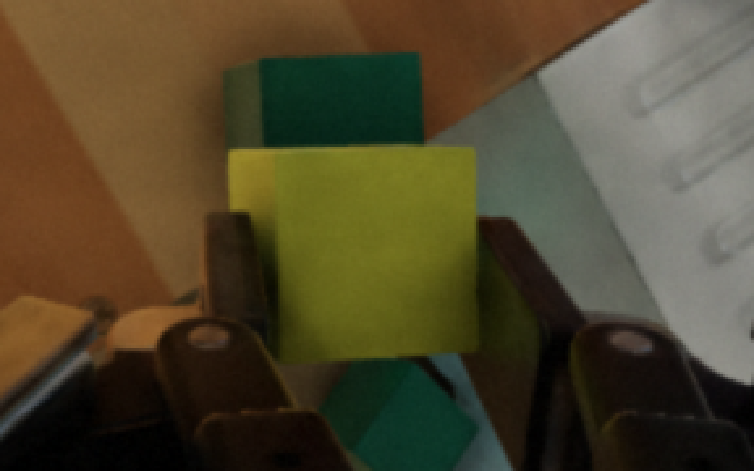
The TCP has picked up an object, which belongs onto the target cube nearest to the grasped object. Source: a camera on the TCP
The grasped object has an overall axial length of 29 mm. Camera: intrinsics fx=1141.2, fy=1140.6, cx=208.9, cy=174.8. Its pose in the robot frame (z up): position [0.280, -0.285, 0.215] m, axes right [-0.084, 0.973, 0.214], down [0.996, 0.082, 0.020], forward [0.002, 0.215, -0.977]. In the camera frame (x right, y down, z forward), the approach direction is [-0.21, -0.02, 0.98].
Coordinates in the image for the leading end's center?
[317, 235]
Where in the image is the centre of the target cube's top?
[346, 139]
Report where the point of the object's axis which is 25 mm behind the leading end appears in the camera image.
[369, 251]
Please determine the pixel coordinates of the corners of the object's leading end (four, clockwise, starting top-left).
[227, 149], [400, 144], [403, 318], [231, 329]
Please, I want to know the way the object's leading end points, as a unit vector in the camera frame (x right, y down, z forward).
[-0.20, -0.04, 0.98]
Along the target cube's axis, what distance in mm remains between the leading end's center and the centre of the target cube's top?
8 mm
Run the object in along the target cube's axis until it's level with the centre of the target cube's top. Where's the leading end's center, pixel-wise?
[302, 232]
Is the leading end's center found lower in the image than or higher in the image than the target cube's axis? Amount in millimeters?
lower, 16 mm
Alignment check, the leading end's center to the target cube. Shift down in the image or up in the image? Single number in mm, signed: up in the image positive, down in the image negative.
16
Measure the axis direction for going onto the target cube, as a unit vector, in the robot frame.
[0.00, 0.00, -1.00]
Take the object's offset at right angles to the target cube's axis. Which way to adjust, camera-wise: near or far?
Far.
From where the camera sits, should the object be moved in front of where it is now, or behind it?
behind
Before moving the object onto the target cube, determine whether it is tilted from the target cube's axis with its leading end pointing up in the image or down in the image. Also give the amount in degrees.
up, 1°
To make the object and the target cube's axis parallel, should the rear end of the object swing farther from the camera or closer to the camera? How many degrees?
farther, 1°
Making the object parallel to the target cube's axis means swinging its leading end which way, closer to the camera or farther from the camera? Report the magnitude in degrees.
closer, 1°
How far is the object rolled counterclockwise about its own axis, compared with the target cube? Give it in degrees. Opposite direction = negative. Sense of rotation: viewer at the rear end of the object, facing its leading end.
-1
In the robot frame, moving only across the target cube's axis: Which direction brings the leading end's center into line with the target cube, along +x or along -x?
-x
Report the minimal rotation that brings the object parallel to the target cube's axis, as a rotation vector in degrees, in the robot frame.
[-1, -1, 0]
